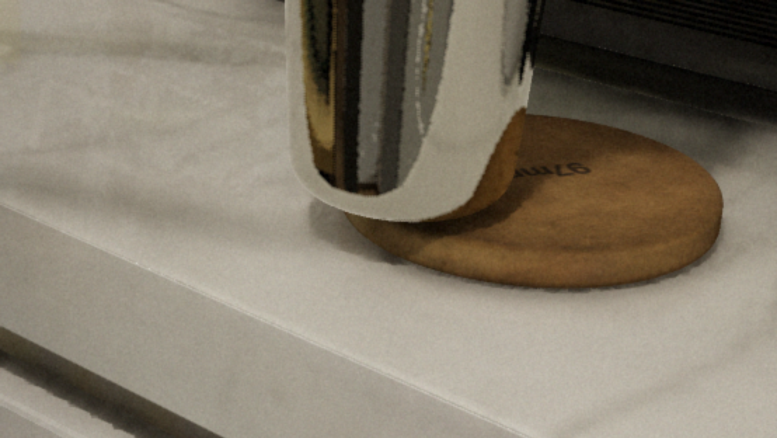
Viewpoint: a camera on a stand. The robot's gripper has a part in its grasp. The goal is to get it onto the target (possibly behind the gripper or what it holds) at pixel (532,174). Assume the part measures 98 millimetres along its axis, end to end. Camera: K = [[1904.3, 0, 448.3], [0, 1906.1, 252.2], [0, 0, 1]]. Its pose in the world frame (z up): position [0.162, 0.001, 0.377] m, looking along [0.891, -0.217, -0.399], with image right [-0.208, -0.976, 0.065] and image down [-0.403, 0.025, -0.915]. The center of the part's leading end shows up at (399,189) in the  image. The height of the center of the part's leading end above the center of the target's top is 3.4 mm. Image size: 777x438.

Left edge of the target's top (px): (343,160)
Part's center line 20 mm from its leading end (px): (405,113)
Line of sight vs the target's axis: 69°
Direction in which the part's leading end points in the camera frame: [-0.08, 0.91, 0.40]
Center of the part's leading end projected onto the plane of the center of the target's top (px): (399,202)

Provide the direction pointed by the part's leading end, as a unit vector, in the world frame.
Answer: [0.00, 0.02, -1.00]

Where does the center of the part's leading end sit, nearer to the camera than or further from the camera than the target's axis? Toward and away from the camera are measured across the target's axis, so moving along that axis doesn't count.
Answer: Nearer

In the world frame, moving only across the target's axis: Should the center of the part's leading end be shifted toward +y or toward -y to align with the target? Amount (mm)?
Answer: 38.7 mm -y

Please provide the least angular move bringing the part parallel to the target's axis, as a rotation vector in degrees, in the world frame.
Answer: [-1, 0, 0]

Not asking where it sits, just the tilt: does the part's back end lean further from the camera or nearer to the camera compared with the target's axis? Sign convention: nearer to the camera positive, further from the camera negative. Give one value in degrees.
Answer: 0

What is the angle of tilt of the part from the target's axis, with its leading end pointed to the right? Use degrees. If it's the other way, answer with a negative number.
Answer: -1

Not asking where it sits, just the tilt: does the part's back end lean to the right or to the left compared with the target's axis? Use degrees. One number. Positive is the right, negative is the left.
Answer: 1
